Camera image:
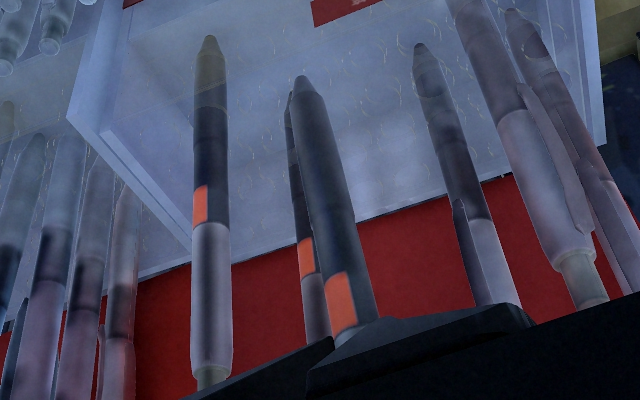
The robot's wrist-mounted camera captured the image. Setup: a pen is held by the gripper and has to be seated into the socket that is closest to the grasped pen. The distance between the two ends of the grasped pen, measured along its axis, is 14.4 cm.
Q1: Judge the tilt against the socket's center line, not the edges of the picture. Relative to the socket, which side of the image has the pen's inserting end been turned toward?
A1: Left

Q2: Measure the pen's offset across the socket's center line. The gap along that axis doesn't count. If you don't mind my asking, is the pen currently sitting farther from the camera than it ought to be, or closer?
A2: closer

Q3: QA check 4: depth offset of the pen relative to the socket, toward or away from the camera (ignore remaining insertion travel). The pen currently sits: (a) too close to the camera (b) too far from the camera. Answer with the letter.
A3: a

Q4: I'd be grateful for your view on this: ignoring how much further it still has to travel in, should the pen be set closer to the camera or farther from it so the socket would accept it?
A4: farther

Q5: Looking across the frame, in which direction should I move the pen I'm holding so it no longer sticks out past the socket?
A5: To the right.

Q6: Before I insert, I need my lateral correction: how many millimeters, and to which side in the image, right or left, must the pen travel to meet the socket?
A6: 2.6 mm, right
